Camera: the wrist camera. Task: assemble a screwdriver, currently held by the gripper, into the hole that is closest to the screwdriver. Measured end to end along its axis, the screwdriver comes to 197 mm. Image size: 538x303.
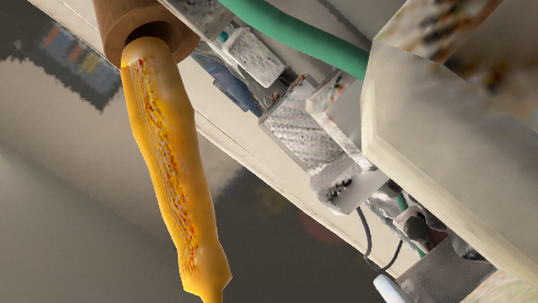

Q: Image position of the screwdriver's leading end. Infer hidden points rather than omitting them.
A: [143, 48]
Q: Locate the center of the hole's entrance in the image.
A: [153, 42]
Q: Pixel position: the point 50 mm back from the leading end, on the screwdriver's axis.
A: [173, 160]
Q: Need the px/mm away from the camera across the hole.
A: 1.7
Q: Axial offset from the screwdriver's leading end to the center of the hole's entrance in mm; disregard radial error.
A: 1.6 mm
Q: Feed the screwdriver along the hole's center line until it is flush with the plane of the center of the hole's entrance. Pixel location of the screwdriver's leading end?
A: [142, 44]
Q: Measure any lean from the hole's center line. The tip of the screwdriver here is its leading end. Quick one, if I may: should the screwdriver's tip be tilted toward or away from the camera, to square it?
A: Toward
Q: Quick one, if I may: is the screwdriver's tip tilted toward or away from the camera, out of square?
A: Away
